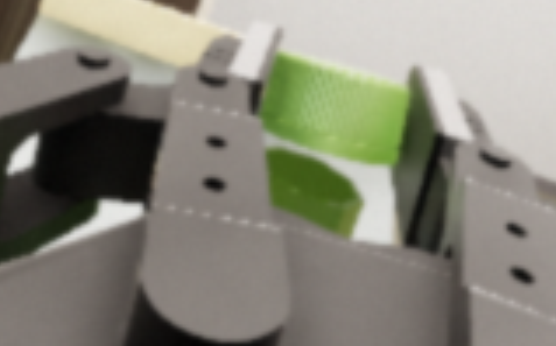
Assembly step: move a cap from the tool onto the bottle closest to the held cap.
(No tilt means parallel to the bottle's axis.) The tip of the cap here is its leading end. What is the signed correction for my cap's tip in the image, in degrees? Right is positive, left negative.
-8°
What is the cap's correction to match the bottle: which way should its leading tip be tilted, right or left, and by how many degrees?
Left, 8 degrees
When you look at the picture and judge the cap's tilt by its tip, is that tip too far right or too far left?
The tip is too far right.
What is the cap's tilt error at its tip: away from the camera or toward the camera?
The tip is off by 8° toward the camera.
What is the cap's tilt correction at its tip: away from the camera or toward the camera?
The tip needs 8° away from the camera.
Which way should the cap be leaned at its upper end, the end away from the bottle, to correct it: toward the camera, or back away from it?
Toward the camera
